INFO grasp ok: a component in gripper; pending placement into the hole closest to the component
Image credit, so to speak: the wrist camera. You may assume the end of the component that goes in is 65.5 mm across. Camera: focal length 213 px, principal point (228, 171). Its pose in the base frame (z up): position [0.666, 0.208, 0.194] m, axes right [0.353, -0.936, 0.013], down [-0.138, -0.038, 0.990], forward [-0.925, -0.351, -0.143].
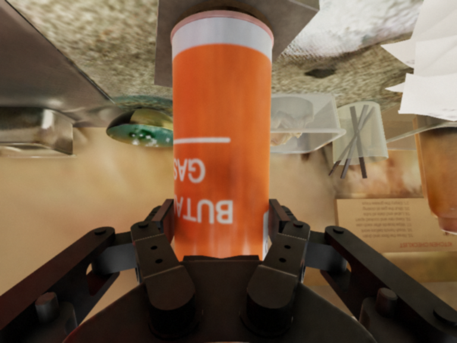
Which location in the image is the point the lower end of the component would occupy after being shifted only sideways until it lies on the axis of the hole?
(223, 61)
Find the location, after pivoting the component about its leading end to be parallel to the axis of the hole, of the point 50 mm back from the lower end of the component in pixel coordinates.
(223, 116)
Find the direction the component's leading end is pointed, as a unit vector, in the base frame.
[0.21, 0.06, -0.98]
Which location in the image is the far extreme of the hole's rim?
(223, 73)
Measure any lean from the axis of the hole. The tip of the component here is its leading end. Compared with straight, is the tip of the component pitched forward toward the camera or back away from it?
The tip is pitched forward toward the camera.
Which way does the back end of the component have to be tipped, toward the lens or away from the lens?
Toward the lens
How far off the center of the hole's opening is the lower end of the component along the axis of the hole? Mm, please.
12.1 mm
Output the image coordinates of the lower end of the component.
(222, 43)
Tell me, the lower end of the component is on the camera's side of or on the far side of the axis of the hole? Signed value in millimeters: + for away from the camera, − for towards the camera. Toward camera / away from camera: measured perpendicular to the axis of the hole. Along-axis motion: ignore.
-17.9
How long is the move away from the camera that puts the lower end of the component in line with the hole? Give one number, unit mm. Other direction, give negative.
+17.9
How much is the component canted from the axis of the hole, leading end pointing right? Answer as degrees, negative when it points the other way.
+1
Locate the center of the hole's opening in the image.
(222, 46)
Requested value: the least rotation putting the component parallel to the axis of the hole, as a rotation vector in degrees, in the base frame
[-3, 12, 0]
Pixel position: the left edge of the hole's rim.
(178, 46)
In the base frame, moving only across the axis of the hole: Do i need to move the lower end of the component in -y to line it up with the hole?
yes
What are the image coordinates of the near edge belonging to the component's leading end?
(221, 8)
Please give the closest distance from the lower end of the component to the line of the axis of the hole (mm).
17.9 mm
